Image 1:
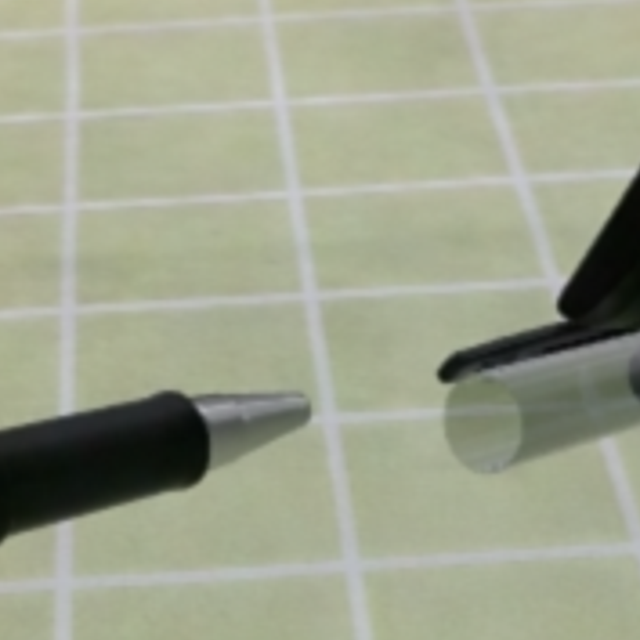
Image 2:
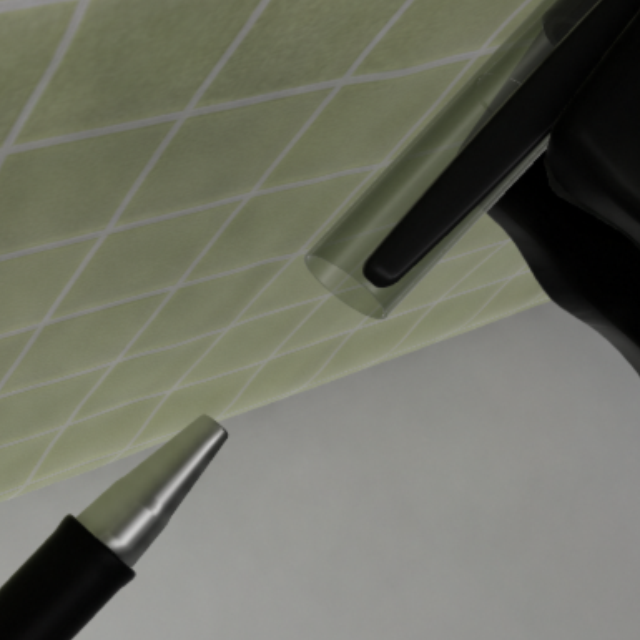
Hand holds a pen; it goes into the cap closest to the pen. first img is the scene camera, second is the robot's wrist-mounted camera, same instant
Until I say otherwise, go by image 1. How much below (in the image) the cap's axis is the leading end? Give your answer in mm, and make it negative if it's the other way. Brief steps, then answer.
Leading end at [300, 409], cap at [482, 424]
Gap along the axis ≈ 18.8 mm
Pushed straight in, it lands at [430, 377]
Its miss has a component of 58.6 px up in the image
Scale that way ≈ 10.38 px/mm
Offset = 58.6 / 10.38 = 5.6 mm
Answer: -5.6
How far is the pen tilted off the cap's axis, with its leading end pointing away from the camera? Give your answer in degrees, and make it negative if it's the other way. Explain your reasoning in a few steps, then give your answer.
Leading end at [300, 409]
30 mm back along its center line: [44, 472]
If it were straight, that would be at [46, 471]
The difference has a component of 2.0 px farther from the camera
At about 7.55 px/mm, that's 2.0 / 7.55 = 0.3 mm
Its back end leans asin(0.3 / 30) = 1° that way, so its leading end points closer to the camera
Answer: -1
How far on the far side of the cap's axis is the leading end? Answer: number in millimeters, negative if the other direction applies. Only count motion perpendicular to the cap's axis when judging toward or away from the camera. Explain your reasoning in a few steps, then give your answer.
Image 1: leading end at [300, 409], cap at [482, 424]
Image 2: leading end at [216, 423], cap at [344, 287]
Let g be the gap along the axis, d the offset away from image 1's camera, and s the offset downward in image 1
s ≈ -5.6 mm
In image 1 it looks 15.4 mm out along the axis: 0.62 g + 0.78 d + 0.02 s = 15.4
In image 2 it looks 16.3 mm out along the axis: 0.97 g - 0.17 d + 0.19 s = 16.3
Solving: g = 18.8 mm, d = 5.0 mm
Answer: 5.0
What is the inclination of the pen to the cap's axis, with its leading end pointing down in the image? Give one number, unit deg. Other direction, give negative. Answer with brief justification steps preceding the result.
Leading end at [300, 409]
30 mm back along its center line: [44, 472]
If it were straight, that would be at [46, 471]
The difference has a component of 0.7 px down in the image
At about 12.65 px/mm, that's 0.7 / 12.65 = 0.1 mm
Its back end leans asin(0.1 / 30) = 0° that way
Answer: 0
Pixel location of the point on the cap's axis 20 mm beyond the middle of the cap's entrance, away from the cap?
[345, 462]
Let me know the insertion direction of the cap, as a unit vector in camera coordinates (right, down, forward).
[0.72, -0.28, 0.63]
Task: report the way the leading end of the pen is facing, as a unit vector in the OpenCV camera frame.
[0.73, -0.29, 0.62]
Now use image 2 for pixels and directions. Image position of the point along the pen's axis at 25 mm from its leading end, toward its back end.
[33, 615]
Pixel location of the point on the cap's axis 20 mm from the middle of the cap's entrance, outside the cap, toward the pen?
[201, 438]
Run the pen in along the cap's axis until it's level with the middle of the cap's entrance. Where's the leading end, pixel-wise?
[359, 271]
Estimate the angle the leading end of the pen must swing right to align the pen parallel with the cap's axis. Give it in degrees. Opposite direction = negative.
0
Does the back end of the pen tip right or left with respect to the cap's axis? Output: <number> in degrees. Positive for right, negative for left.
0
